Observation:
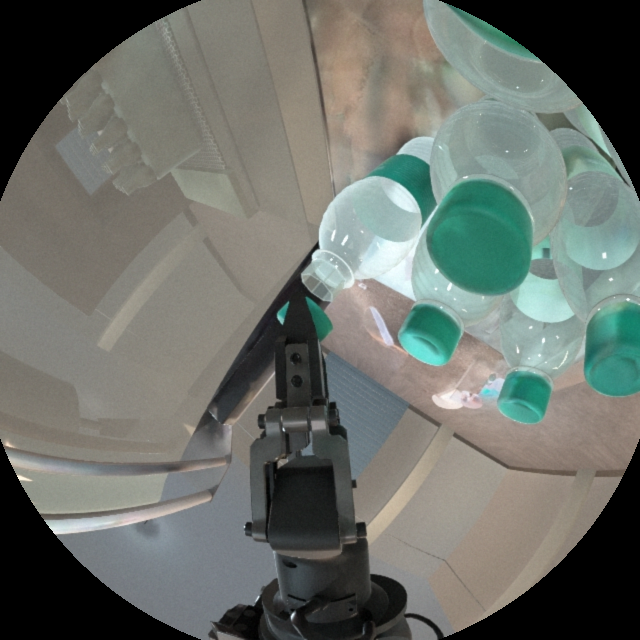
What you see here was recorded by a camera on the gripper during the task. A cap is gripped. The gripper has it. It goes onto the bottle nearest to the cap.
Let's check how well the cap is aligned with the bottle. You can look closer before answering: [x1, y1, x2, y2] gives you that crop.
[280, 250, 380, 350]
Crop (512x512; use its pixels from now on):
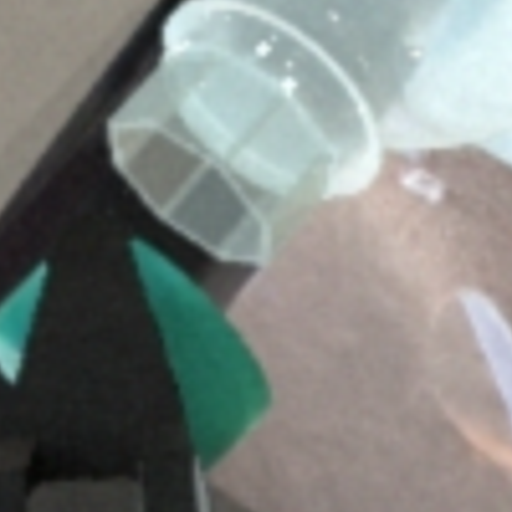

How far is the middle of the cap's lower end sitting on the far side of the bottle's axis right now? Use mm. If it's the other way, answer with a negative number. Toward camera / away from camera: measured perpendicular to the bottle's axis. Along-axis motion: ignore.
3.6

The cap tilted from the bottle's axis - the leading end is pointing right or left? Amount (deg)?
Right, 5°

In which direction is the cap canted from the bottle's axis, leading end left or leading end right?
Right
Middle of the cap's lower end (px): (175, 318)
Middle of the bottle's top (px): (188, 193)
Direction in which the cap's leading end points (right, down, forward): [0.67, -0.69, 0.27]
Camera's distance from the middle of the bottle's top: 14.3 cm
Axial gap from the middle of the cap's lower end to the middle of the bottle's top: 11.7 mm
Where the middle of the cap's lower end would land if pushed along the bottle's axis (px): (234, 247)
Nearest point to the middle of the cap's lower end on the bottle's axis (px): (126, 265)
